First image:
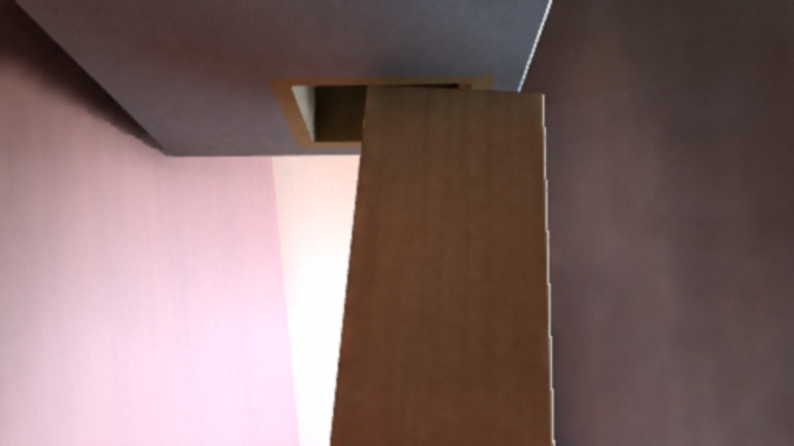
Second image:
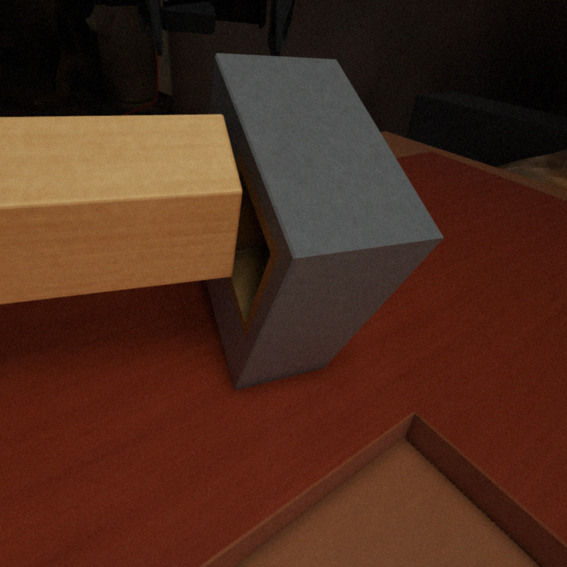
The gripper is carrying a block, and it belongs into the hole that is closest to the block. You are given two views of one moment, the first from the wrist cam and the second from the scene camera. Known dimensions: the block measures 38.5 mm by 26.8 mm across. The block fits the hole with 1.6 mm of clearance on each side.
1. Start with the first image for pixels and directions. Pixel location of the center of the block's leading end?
[450, 120]

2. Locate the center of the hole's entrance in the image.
[384, 115]

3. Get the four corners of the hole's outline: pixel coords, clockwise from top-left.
[290, 86], [472, 83], [461, 140], [312, 142]

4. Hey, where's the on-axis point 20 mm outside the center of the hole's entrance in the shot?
[383, 189]

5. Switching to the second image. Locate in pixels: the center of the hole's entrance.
[242, 253]

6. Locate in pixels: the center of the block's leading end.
[228, 202]

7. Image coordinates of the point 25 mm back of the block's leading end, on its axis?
[135, 209]

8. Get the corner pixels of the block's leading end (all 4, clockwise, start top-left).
[223, 112], [243, 191], [232, 277], [218, 210]

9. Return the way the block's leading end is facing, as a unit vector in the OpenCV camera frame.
[0.96, -0.12, 0.27]

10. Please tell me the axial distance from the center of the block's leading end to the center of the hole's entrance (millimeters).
5

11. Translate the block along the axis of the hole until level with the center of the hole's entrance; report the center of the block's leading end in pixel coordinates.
[245, 201]

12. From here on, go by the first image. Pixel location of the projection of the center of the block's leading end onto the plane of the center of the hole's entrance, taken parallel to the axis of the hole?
[450, 101]

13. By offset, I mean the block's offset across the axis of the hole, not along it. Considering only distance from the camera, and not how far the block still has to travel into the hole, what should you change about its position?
Move it farther from the camera

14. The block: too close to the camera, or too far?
Too close

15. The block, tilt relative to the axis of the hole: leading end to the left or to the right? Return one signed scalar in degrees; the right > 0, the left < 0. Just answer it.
4

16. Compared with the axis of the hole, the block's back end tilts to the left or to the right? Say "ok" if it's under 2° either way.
Left

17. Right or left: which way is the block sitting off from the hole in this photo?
right

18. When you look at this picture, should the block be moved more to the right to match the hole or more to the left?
left

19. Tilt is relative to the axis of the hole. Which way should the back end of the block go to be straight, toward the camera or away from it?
Away from the camera, by 4°.

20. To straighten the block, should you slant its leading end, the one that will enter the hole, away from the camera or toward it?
toward
